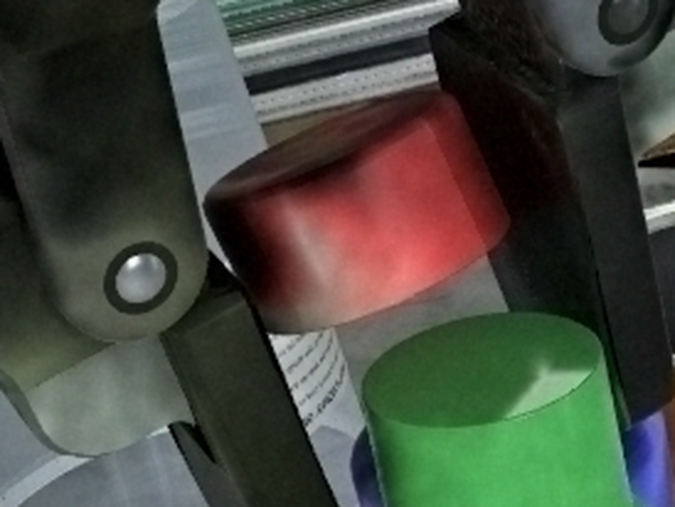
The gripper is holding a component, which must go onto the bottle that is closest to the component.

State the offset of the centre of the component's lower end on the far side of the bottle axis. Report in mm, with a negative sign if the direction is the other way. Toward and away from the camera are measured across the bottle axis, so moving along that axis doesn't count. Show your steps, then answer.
Lower end at (386, 273), bottle at (481, 365)
Gap along the axis ≈ 5.0 mm
Pushed straight on, it lands at (398, 322)
Its miss has a component of 59.7 px away from the camera
Scale that way ≈ 4.9 px/mm
Offset = 59.7 / 4.9 = 12.2 mm
Final answer: 12.2
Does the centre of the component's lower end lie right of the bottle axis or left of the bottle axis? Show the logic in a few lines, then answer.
Lower end at (386, 273), bottle at (481, 365)
Gap along the axis ≈ 5.0 mm
Pushed straight on, it lands at (398, 322)
Its miss has a component of 71.5 px left
Scale that way ≈ 11.26 px/mm
Offset = 71.5 / 11.26 = 6.3 mm
Final answer: Left
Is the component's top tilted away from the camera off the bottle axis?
Yes
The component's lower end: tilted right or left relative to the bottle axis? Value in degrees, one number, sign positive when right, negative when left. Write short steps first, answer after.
Lower end at (386, 273)
10 mm back along its center line: (340, 171)
If it were straight, that would be at (362, 170)
The difference has a component of 22.1 px left
At about 11.41 px/mm, that's 22.1 / 11.41 = 1.9 mm
Its top leans asin(1.9 / 10) = 11° that way, so its lower end points right
Final answer: 11
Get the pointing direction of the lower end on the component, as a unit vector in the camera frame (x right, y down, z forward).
[0.37, 0.85, 0.37]
